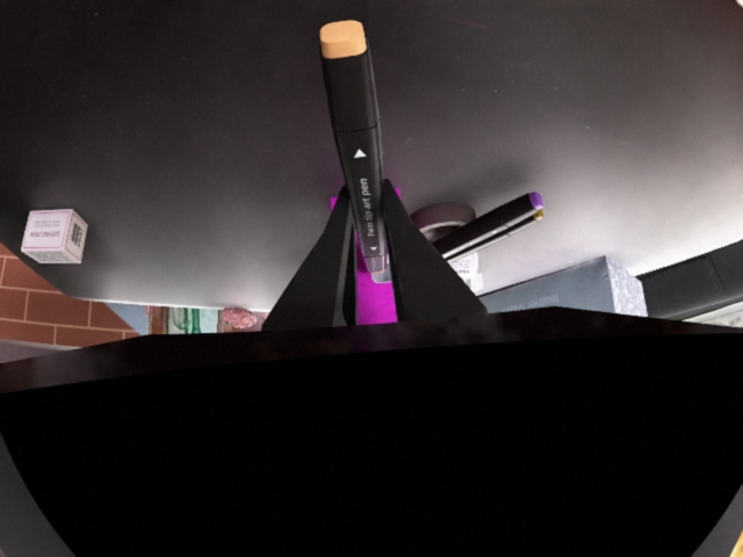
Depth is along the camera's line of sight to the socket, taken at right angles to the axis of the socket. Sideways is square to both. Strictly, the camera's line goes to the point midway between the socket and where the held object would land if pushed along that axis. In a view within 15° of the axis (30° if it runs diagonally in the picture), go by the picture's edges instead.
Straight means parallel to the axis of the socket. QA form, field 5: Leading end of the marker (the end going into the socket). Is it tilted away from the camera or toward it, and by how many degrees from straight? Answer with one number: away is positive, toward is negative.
-4°

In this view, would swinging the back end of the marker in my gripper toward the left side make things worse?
No

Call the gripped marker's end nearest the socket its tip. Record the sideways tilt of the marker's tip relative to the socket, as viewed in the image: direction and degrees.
Left, 6°

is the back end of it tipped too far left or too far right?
right

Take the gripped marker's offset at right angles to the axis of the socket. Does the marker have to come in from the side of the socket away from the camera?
Yes

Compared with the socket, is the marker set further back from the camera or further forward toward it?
Further back

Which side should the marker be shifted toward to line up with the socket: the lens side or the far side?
the lens side

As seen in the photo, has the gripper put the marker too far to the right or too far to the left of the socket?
It has put it too far to the left.

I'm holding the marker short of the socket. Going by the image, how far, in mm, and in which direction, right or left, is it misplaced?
4.0 mm, left
